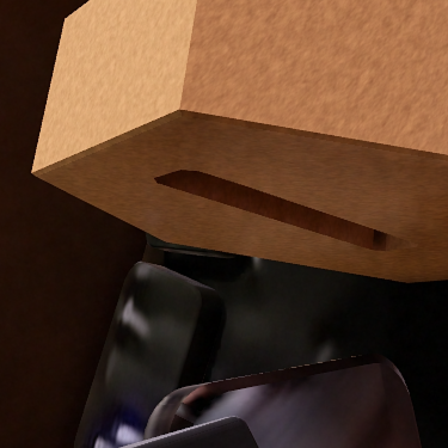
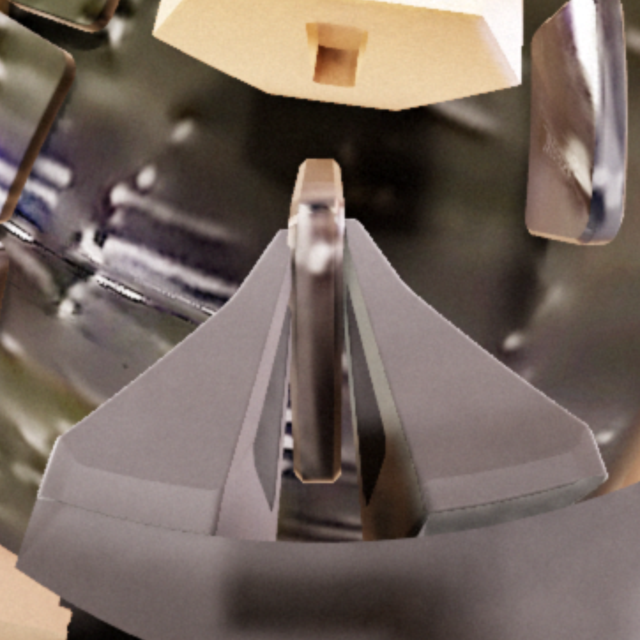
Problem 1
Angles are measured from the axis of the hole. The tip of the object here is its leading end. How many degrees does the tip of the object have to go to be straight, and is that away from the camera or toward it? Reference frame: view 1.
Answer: 3°, away from the camera
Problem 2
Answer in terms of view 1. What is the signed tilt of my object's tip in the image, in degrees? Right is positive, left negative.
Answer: -16°
